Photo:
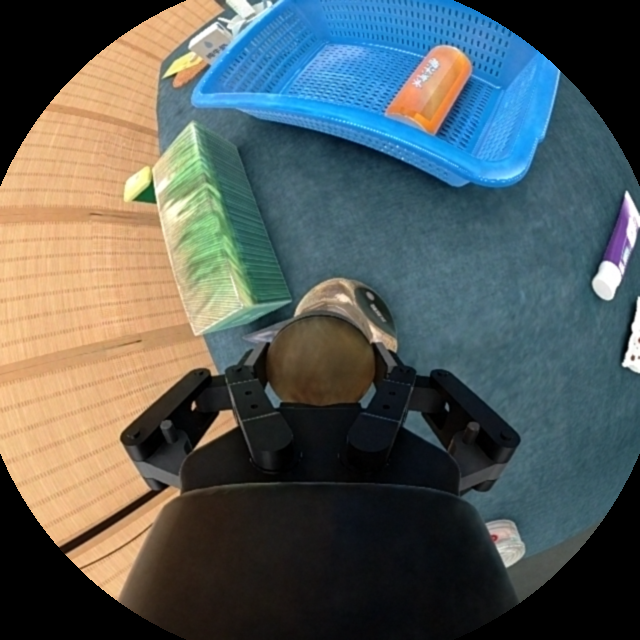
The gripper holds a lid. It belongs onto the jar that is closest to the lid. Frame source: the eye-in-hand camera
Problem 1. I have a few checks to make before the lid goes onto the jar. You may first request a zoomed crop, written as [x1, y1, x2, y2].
[240, 280, 420, 460]
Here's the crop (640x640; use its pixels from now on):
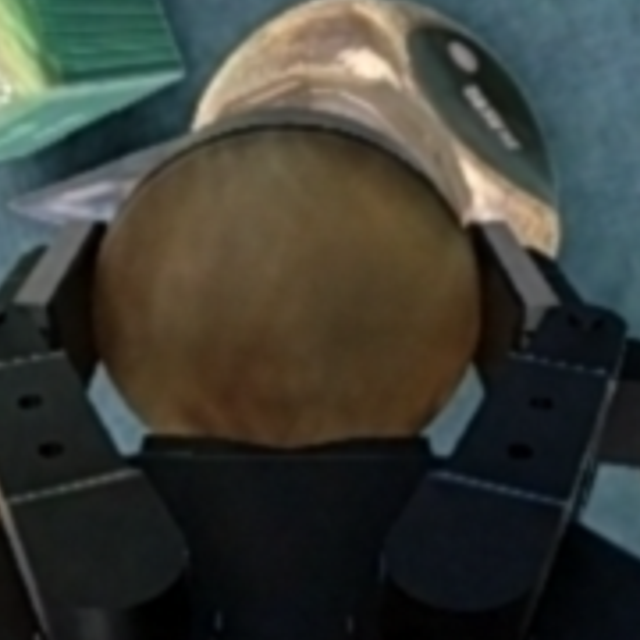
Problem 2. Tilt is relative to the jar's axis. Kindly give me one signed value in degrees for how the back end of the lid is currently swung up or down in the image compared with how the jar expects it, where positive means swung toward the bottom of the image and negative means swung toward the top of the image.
+4°
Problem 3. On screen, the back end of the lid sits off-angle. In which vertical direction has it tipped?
Down
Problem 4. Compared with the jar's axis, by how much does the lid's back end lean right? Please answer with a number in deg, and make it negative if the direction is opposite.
20
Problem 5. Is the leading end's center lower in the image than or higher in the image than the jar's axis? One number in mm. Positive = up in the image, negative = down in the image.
-7.8
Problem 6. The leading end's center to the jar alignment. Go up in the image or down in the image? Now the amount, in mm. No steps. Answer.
7.8 mm up
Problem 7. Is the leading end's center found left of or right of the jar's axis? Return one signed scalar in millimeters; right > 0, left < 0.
-0.5
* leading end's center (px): [286, 282]
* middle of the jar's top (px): [312, 225]
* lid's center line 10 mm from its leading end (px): [286, 304]
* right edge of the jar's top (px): [462, 237]
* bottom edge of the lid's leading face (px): [286, 435]
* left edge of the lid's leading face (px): [109, 284]
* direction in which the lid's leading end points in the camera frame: [0.01, -0.21, 0.98]
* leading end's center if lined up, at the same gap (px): [289, 241]
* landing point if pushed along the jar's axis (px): [309, 263]
